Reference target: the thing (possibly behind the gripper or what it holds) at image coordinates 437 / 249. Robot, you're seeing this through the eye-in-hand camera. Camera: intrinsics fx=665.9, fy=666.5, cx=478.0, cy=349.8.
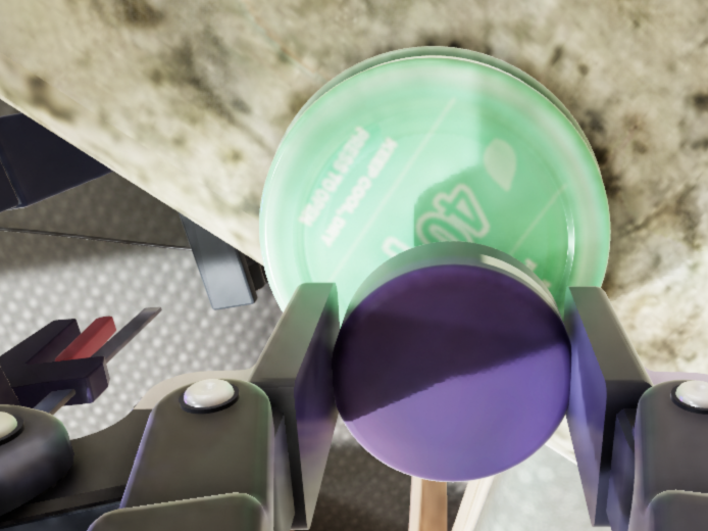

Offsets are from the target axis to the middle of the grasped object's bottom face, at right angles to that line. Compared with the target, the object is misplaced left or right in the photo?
Right
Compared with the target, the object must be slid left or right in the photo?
Left
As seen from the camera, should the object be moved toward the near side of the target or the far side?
near
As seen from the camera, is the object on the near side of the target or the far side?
far
